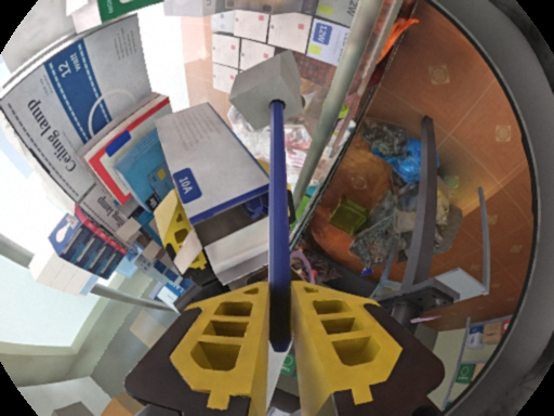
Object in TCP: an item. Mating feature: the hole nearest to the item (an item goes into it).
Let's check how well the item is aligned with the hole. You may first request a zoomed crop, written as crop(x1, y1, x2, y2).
crop(220, 60, 330, 170)
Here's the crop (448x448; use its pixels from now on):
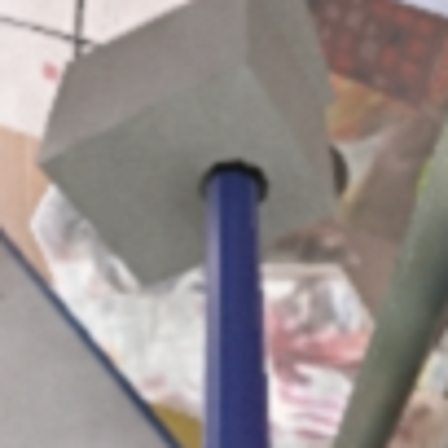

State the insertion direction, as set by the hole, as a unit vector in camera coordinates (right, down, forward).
[0.01, -0.89, 0.46]

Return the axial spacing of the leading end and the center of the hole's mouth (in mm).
1

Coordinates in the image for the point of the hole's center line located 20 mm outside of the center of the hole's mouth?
(232, 267)

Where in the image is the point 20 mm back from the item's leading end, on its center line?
(233, 280)

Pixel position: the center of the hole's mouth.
(233, 187)

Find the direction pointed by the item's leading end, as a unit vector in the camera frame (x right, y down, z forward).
[-0.01, -0.94, 0.35]

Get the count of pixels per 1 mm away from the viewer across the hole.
4.9

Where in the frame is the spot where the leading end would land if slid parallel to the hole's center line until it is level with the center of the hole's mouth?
(232, 186)

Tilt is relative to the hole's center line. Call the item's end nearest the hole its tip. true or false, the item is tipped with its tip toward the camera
true

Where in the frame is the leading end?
(232, 189)

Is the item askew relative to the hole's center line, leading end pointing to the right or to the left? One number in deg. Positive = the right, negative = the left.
-1

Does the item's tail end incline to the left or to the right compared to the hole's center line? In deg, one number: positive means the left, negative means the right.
-1
